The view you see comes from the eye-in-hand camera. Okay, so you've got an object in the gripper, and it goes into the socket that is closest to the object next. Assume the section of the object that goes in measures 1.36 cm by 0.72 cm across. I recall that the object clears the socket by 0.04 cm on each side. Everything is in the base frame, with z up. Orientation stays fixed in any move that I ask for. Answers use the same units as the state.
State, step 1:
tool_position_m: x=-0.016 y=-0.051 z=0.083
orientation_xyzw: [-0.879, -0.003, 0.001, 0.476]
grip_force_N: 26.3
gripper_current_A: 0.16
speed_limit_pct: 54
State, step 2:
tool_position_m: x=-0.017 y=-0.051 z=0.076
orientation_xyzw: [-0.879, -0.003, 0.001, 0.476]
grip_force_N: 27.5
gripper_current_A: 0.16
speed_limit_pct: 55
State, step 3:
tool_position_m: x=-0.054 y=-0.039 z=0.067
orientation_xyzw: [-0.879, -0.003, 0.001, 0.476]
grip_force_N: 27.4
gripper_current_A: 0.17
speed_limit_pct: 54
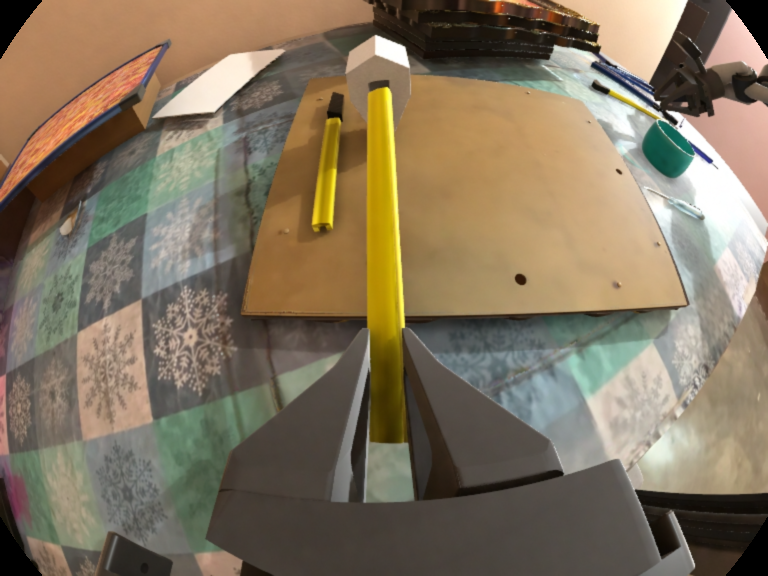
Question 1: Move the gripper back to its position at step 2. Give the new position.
x=-0.017 y=-0.051 z=0.076
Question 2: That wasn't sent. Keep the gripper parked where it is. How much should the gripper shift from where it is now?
x=0.000 y=0.000 z=0.000
